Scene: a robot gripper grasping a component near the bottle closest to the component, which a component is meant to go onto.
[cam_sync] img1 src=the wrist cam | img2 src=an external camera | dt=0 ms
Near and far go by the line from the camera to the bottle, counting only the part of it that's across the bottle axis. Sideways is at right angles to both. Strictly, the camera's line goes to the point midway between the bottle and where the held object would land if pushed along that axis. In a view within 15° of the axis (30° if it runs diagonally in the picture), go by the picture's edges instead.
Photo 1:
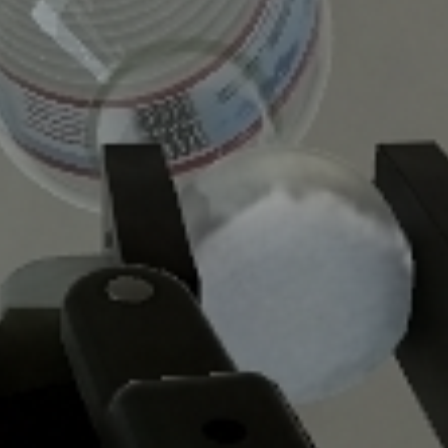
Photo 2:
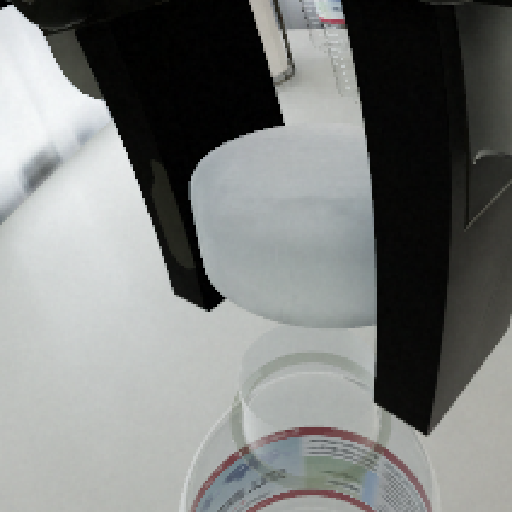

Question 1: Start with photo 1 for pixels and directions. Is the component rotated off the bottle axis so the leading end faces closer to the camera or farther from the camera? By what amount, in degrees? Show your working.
If it were straight, the component would be seen about 33° from end-on
It's seen about 27° from end-on
Its back end leans 33 - 27 = 6° closer to the camera, so its leading end points farther from the camera
Answer: farther, 6 degrees

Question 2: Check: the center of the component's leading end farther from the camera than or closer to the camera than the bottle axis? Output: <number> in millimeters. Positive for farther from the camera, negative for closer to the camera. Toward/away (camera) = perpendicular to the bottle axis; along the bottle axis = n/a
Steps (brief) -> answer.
Photo 1: leading end at (274, 255), bottle at (196, 163)
Photo 2: leading end at (324, 254), bottle at (308, 372)
Let g be the gap along the axis, d the offset away from photo 1's camera, and s the offset to the right in photo 1
s ≈ 4.4 mm
In photo 1 it looks 13.4 mm out along the axis: 0.48 g + 0.88 d - 0.02 s = 13.4
In photo 2 it looks 13.2 mm out along the axis: 0.66 g - 0.71 d - 0.24 s = 13.2
Solving: g = 24.0 mm, d = 2.2 mm
Answer: 2.2

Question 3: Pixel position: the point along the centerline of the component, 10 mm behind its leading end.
(291, 293)

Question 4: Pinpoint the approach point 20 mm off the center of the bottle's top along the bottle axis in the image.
(226, 237)

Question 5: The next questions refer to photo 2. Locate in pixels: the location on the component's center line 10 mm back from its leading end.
(315, 172)

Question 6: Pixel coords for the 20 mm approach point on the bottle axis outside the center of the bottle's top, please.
(297, 265)

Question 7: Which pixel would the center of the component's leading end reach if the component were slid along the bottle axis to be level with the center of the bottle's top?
(332, 390)

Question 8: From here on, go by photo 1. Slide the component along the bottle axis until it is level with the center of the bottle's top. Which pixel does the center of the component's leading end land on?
(232, 164)

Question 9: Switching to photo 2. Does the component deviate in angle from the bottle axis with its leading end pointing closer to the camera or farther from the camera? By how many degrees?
closer, 6 degrees

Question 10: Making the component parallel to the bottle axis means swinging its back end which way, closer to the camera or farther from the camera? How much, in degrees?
closer, 6 degrees
